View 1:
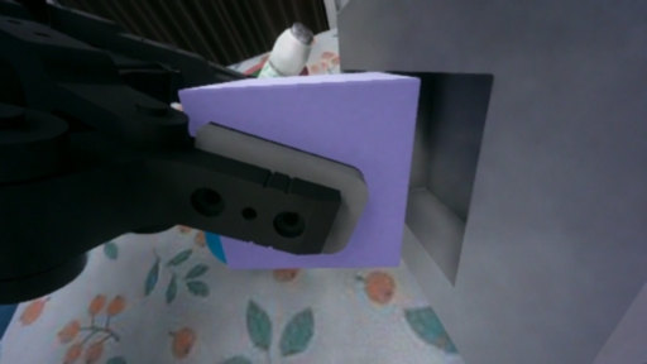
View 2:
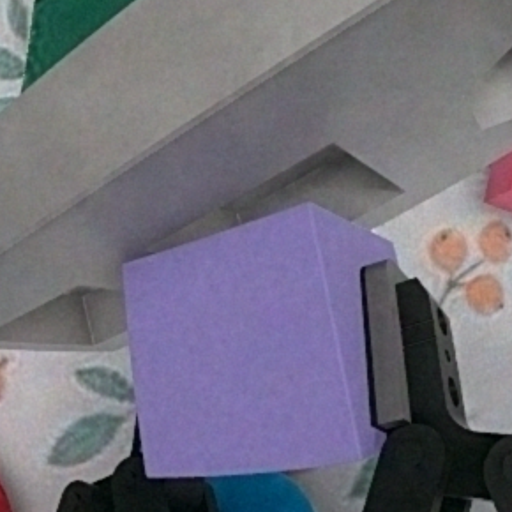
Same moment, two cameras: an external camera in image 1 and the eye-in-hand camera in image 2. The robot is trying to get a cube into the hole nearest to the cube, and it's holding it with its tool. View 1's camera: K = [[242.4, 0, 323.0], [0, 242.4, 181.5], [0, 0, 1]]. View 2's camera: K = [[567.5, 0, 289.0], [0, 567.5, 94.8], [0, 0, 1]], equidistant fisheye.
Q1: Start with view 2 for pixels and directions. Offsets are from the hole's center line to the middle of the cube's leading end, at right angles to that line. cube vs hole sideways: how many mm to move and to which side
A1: 7.6 mm, right
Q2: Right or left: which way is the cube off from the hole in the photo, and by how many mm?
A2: Left, 7.6 mm
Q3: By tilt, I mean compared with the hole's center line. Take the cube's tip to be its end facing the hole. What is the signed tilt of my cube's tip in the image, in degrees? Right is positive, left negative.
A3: 10°
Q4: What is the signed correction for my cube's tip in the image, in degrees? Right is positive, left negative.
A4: -10°
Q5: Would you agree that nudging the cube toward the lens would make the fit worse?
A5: No
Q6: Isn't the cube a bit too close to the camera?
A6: No
